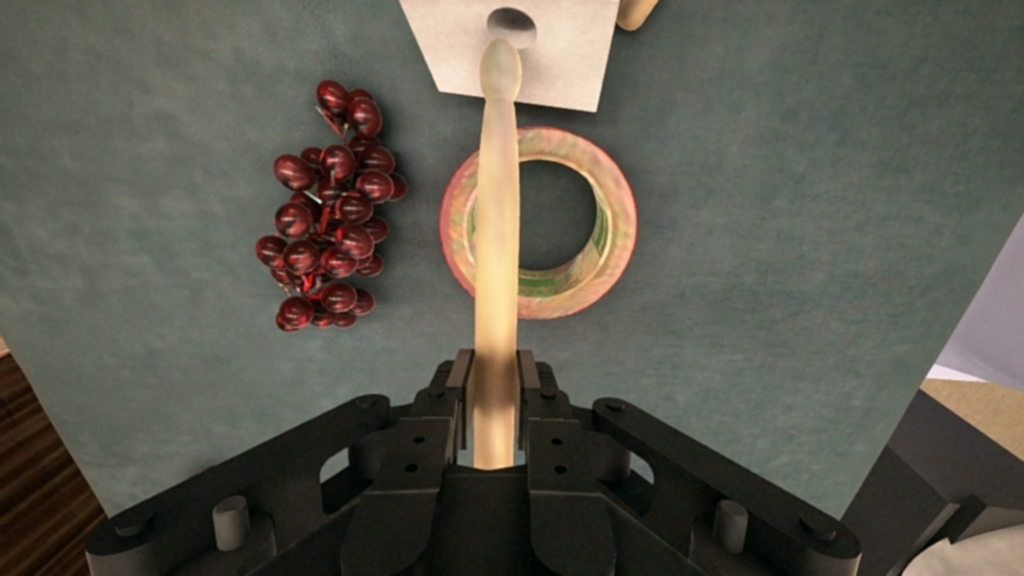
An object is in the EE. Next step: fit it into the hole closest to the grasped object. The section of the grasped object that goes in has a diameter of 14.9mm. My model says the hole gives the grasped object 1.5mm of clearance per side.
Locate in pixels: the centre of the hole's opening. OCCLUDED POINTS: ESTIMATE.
[511, 29]
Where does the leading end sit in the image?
[500, 38]
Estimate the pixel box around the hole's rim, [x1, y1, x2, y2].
[486, 7, 537, 48]
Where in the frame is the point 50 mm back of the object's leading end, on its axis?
[498, 186]
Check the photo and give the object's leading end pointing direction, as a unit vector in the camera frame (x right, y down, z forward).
[0.02, -0.99, -0.17]
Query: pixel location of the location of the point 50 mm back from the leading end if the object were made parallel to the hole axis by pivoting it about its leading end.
[470, 173]
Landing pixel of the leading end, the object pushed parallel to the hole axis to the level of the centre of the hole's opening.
[503, 26]
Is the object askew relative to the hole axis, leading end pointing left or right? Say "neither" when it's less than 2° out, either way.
left
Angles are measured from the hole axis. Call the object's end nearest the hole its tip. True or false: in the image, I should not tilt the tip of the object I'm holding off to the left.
True
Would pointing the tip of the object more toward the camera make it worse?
Yes
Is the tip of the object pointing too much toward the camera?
Yes
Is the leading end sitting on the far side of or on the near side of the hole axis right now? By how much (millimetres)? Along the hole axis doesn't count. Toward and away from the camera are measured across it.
0.0 mm
